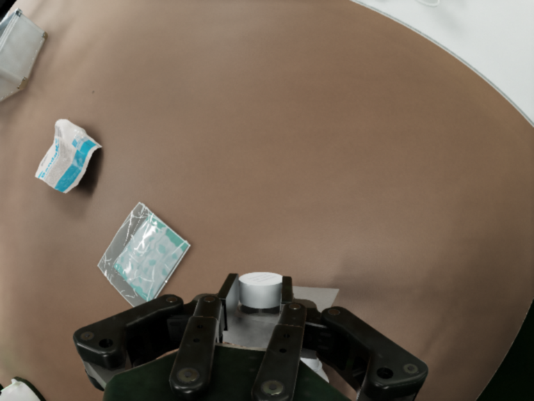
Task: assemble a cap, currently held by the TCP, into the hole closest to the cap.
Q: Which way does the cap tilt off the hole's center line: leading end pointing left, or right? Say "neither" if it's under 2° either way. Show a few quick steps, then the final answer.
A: Leading end at (261, 299)
10 mm back along its center line: (261, 285)
If it were straight, that would be at (261, 285)
The difference has a component of 0.0 px right
At about 1.53 px/mm, that's 0.0 / 1.53 = 0.0 mm
Its rear end leans asin(0.0 / 10) = 0° that way
Answer: neither
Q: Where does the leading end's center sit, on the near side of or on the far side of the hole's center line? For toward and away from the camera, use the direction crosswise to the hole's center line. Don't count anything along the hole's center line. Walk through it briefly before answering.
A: Leading end at (261, 299), hole at (261, 308)
Gap along the axis ≈ 8.9 mm
Pushed straight in, it lands at (261, 312)
Its miss has a component of 4.1 px to the near side
Scale that way ≈ 0.48 px/mm
Offset = 4.1 / 0.48 = 8.5 mm
Answer: Near side
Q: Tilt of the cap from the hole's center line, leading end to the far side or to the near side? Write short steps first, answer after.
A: If it were straight, the cap would be seen about 72° from end-on
It's seen about 69° from end-on
Its rear end leans 72 - 69 = 3° to the near side, so its leading end points to the far side
Answer: Far side
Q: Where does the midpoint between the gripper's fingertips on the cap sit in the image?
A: (262, 288)
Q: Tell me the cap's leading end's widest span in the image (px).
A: 45
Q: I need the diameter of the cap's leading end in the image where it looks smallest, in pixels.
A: 16
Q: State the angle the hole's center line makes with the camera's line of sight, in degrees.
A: 71
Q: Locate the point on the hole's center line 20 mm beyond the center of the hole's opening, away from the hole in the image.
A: (261, 281)
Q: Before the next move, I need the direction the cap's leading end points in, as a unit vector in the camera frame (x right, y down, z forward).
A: [0.00, 1.00, -0.03]
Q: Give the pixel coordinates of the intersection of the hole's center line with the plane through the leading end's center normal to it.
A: (261, 296)
